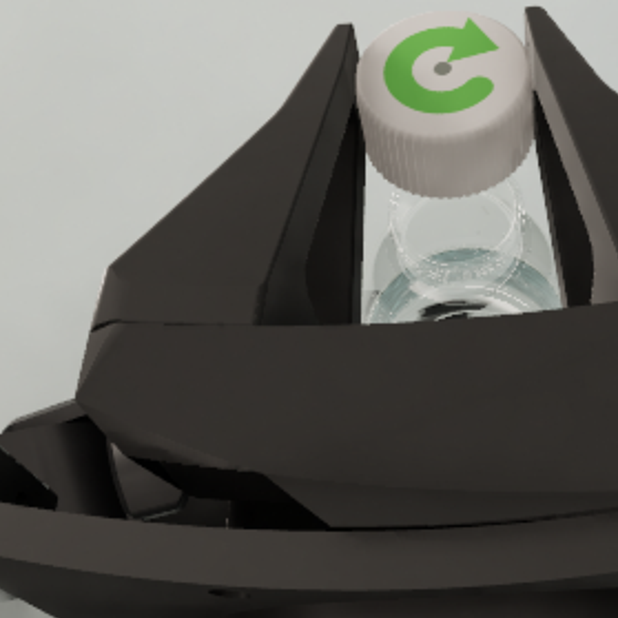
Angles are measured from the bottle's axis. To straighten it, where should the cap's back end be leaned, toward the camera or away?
It should be leaned toward the camera.
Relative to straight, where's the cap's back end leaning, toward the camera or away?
It's leaning away from the camera.
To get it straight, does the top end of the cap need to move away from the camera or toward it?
Toward
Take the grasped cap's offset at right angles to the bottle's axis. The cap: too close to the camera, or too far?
Too far
